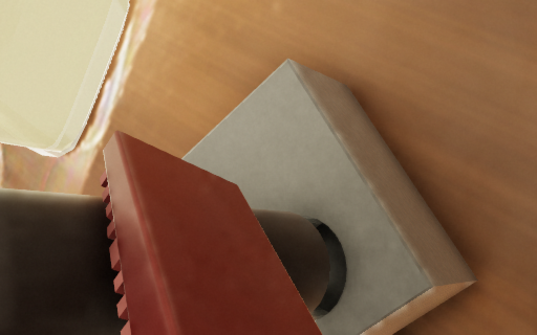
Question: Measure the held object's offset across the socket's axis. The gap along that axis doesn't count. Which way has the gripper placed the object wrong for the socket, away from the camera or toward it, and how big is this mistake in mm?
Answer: Toward the camera, 2.2 mm.
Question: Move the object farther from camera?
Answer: Yes
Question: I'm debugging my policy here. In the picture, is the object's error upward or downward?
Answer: Upward
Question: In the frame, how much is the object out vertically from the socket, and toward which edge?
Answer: 0.6 mm, toward the top edge
